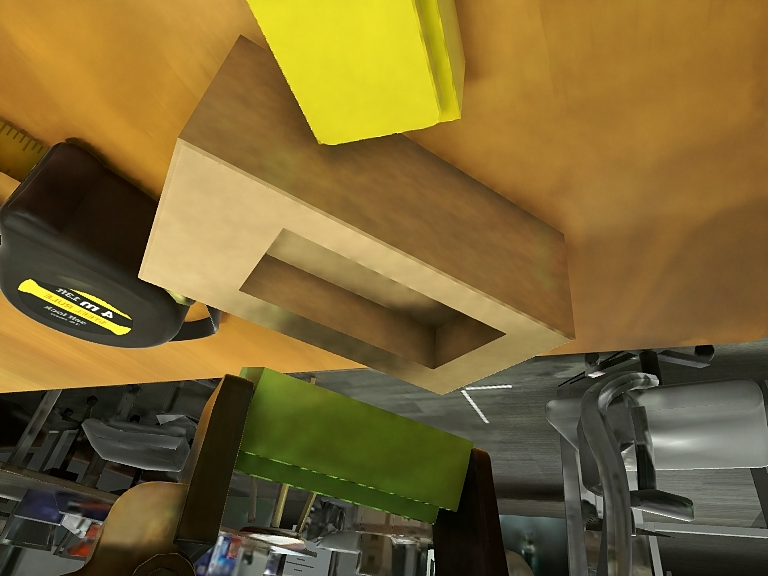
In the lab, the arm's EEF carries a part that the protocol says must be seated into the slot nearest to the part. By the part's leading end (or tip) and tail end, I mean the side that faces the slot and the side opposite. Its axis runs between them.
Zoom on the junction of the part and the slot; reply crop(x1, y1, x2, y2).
crop(150, 146, 580, 576)
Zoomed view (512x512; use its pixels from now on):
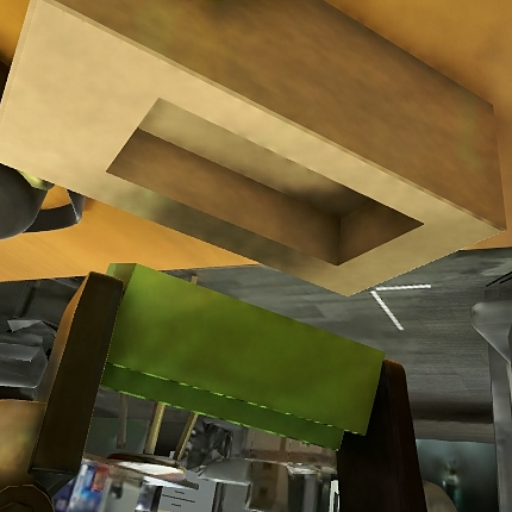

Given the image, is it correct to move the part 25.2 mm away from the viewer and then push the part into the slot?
Not yet. That move goes the wrong way. Tilt the part's tail end 8 degrees to the right and 17 degrees toward the viewer, pivoting on its leading end. Move the part 25.2 mm toward the viewer. Then slide it straight in.

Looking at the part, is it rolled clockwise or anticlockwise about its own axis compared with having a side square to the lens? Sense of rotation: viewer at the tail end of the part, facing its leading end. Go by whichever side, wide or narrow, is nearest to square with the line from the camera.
Clockwise

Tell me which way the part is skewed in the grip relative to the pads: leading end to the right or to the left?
Right

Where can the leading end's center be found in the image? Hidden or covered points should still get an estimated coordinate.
[244, 306]

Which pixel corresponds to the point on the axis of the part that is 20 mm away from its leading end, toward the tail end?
[218, 390]

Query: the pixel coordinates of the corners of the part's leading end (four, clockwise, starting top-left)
[110, 263], [134, 262], [386, 351], [321, 336]

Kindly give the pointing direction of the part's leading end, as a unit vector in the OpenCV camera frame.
[0.30, -0.91, 0.30]

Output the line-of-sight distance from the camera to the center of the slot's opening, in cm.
12.4 cm

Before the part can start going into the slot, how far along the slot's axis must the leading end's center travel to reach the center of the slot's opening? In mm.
16.2 mm

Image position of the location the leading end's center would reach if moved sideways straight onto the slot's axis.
[253, 264]

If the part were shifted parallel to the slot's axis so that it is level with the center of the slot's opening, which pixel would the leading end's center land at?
[255, 247]
